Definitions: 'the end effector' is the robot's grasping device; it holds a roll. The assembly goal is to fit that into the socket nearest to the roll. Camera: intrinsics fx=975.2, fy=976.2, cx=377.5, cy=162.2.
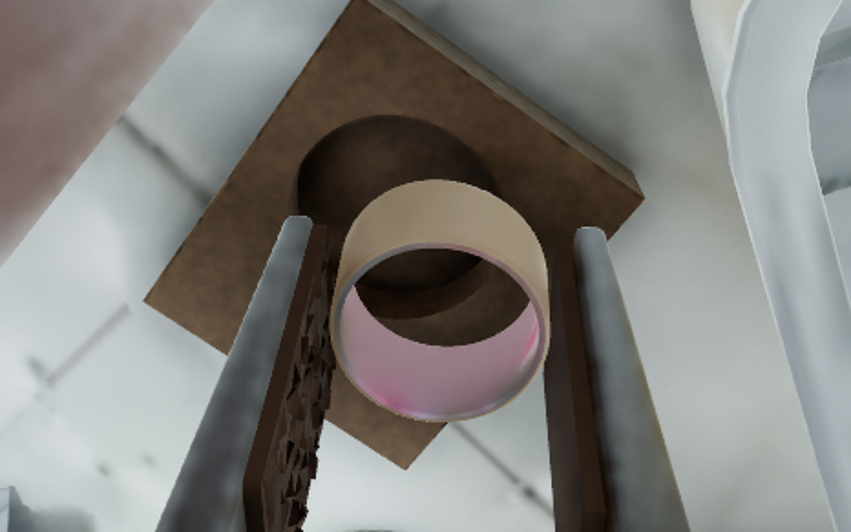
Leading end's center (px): (443, 270)
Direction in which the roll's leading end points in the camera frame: [0.09, -0.44, 0.89]
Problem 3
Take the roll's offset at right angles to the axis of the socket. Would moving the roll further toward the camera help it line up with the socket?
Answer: Yes
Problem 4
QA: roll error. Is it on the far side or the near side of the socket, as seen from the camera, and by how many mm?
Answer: Far side, 1.4 mm
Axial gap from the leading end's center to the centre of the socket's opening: 14.1 mm
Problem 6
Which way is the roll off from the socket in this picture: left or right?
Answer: right
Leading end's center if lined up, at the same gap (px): (390, 255)
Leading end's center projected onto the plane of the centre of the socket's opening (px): (445, 233)
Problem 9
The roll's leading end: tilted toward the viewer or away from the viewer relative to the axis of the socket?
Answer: Toward
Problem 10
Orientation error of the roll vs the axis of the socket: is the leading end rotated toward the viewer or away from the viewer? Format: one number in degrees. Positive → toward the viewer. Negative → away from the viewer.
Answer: 7
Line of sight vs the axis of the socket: 23°
